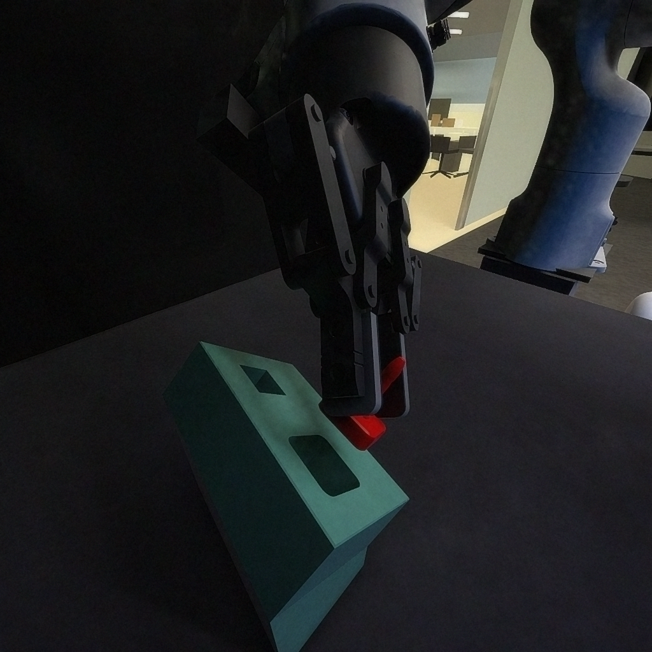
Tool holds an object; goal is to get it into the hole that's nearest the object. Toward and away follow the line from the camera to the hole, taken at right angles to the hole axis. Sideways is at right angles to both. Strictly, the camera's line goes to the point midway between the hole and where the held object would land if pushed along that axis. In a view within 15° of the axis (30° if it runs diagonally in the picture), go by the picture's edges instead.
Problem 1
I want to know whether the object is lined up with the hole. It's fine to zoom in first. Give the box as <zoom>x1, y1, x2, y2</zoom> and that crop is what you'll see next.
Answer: <zoom>190, 290, 440, 540</zoom>
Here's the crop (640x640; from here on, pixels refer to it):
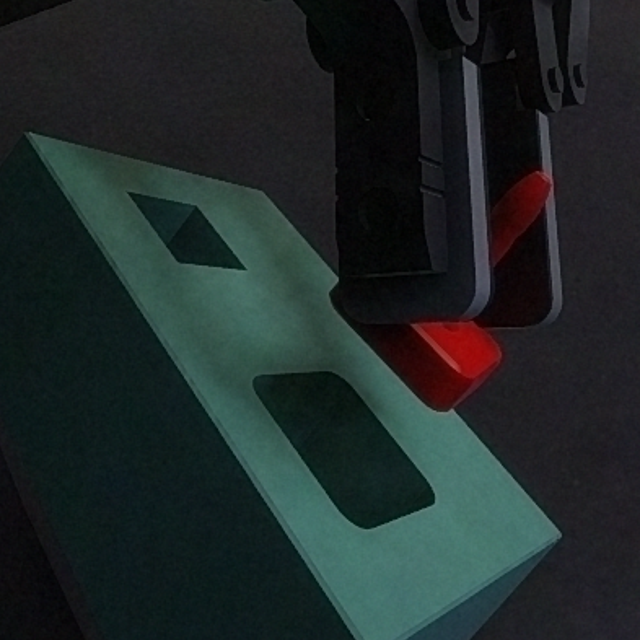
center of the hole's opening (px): (346, 440)
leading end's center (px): (403, 343)
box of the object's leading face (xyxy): [318, 282, 480, 422]
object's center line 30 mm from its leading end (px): (519, 206)
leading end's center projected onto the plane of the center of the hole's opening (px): (336, 425)
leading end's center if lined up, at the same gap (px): (414, 357)
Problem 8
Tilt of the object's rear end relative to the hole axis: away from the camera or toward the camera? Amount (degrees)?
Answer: toward, 1°
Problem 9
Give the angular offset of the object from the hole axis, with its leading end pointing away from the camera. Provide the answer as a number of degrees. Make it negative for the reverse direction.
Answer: 1
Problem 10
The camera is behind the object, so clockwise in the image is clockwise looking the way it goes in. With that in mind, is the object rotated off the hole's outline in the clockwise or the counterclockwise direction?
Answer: It's rotated off in the counterclockwise direction.
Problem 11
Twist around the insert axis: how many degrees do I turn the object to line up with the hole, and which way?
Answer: 11°, clockwise
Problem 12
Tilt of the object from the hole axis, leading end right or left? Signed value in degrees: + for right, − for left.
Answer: -1
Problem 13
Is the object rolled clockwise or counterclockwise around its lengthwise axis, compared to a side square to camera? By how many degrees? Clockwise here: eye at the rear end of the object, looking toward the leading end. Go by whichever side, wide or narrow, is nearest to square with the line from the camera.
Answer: clockwise, 9°
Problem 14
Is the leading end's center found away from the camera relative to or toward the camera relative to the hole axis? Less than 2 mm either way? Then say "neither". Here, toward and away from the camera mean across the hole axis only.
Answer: neither
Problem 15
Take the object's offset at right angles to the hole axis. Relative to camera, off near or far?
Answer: Far
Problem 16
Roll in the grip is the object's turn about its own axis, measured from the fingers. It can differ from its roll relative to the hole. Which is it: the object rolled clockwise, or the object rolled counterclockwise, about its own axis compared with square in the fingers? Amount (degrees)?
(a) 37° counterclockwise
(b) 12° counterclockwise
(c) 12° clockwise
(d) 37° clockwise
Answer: b
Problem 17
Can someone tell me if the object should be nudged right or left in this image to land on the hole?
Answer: It should be nudged right.
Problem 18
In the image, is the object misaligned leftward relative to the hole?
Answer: Yes
